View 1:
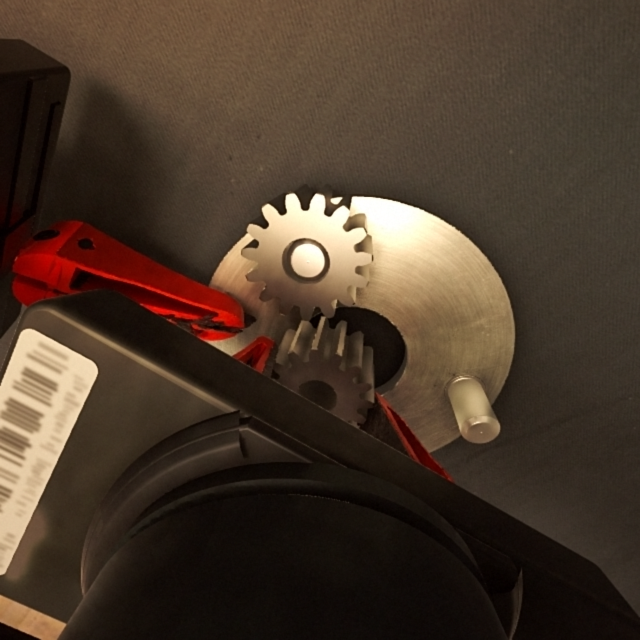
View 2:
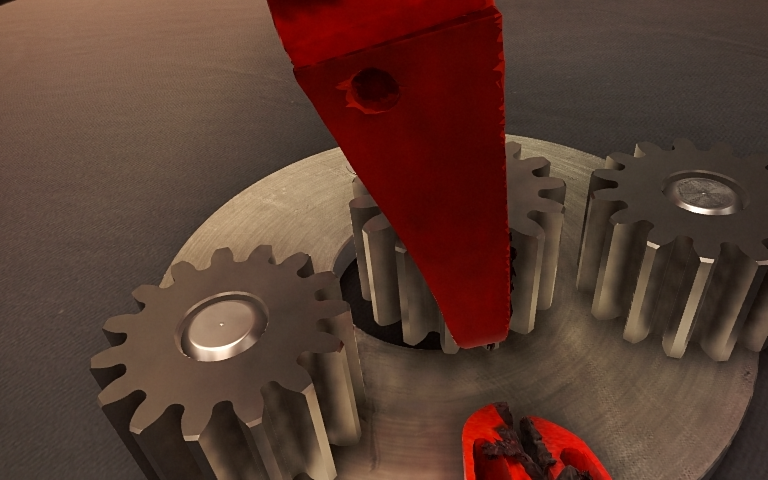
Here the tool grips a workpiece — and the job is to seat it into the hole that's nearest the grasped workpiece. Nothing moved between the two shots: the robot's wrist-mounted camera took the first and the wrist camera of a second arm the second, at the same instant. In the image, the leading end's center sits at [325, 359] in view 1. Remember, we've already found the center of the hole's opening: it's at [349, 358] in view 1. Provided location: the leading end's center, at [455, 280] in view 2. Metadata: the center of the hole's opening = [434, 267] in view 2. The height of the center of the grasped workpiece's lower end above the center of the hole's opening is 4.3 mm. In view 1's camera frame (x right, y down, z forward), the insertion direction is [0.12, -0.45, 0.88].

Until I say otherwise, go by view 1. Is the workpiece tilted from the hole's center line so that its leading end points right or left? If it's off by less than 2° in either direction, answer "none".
none
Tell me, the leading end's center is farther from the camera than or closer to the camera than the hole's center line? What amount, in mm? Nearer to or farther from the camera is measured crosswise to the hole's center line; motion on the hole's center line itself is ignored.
closer, 0.4 mm
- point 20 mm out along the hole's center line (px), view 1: [347, 385]
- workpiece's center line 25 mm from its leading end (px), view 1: [317, 396]
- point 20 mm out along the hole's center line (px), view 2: [431, 200]
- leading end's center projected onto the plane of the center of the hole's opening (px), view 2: [455, 294]
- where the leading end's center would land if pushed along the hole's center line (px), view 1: [326, 354]
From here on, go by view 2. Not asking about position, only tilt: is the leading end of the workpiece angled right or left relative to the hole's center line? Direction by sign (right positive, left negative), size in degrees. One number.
0
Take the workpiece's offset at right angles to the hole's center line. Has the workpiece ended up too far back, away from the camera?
No
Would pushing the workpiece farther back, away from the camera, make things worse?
No
